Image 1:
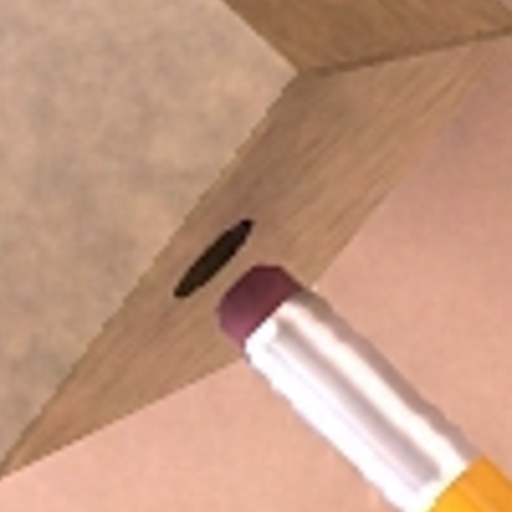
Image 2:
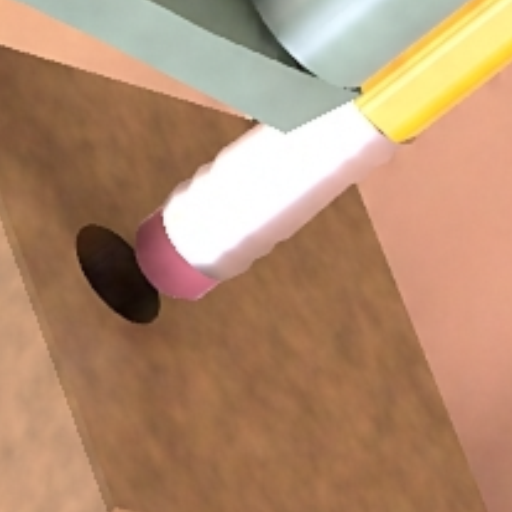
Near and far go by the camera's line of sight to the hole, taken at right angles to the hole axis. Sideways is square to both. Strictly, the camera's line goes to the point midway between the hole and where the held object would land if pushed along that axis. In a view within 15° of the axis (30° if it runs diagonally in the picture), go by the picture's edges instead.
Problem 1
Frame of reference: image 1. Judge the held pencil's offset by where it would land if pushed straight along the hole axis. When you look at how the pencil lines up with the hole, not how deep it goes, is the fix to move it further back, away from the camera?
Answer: No
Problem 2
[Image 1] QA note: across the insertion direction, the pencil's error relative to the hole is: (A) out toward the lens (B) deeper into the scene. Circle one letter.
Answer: B
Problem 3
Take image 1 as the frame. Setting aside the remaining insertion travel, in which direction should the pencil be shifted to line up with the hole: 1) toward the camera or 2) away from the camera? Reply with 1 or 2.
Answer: 1
